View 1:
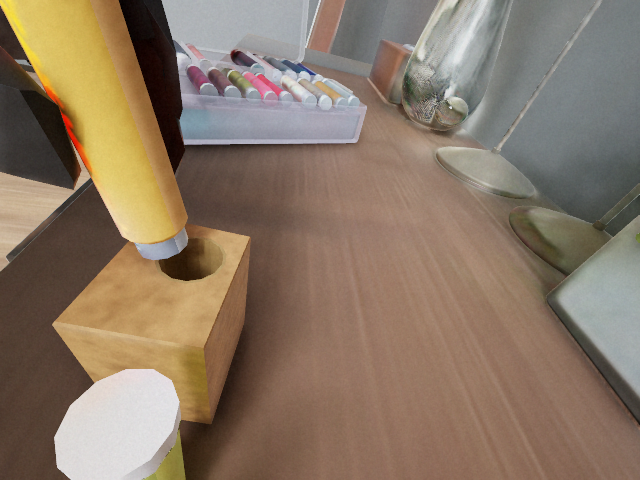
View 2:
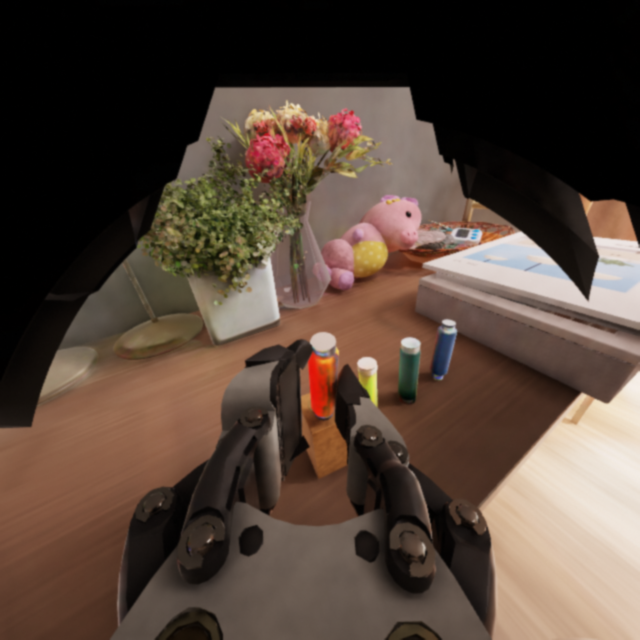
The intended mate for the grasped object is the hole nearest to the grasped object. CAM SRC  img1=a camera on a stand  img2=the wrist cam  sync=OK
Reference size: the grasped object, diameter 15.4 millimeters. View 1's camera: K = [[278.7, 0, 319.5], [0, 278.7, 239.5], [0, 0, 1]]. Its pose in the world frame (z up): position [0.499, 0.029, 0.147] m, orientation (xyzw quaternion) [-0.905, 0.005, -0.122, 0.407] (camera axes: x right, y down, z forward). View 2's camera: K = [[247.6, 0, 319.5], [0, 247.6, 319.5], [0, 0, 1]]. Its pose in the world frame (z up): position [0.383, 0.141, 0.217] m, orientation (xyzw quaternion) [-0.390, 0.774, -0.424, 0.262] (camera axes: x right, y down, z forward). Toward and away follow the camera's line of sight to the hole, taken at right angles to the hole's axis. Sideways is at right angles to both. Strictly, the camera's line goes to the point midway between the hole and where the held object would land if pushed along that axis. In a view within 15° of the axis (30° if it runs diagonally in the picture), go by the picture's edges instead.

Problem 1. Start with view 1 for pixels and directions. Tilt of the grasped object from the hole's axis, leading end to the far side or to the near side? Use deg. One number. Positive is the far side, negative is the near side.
-6
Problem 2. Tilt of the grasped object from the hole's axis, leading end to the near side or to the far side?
Near side
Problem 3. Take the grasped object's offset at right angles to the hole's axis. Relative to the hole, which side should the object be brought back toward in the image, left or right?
Right
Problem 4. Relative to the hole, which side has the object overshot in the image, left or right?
Left
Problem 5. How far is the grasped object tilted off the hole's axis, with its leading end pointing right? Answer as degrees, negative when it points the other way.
9
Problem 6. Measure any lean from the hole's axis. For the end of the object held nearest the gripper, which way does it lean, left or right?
left
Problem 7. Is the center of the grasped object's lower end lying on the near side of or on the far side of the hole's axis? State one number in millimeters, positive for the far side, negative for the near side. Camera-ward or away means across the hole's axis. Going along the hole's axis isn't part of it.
5
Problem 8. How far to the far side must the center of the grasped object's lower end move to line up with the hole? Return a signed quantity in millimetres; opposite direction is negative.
-5
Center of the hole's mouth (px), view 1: (192, 258)
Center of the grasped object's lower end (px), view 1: (164, 244)
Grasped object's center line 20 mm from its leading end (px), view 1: (135, 176)
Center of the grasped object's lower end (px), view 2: (323, 411)
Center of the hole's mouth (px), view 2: (320, 403)
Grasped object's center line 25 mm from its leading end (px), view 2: (323, 388)
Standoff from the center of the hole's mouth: 2 mm
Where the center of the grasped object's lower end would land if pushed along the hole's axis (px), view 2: (324, 413)
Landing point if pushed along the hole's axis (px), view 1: (165, 248)
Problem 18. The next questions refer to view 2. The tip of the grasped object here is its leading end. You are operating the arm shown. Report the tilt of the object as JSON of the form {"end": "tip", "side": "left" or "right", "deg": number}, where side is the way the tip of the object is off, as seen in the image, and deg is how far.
{"end": "tip", "side": "left", "deg": 3}
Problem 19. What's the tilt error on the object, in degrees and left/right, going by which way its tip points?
3° left
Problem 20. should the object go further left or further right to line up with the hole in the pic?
further left
